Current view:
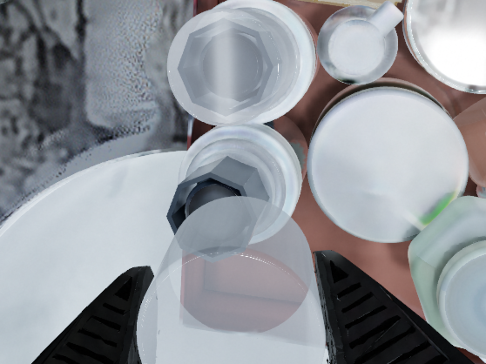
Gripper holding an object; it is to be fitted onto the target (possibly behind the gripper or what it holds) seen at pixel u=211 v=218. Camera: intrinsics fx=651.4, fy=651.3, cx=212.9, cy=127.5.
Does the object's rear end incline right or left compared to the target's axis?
right
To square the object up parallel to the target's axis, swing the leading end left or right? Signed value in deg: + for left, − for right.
-8
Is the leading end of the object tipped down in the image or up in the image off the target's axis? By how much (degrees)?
1° down
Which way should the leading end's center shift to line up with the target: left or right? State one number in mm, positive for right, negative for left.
-14.9
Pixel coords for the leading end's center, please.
(239, 266)
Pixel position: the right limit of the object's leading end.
(312, 268)
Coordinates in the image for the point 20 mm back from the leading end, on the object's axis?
(234, 303)
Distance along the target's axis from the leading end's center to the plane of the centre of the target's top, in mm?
37.4 mm
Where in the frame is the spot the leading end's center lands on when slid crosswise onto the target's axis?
(173, 265)
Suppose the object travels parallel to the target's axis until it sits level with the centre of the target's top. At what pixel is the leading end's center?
(264, 218)
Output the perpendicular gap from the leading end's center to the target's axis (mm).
14.9
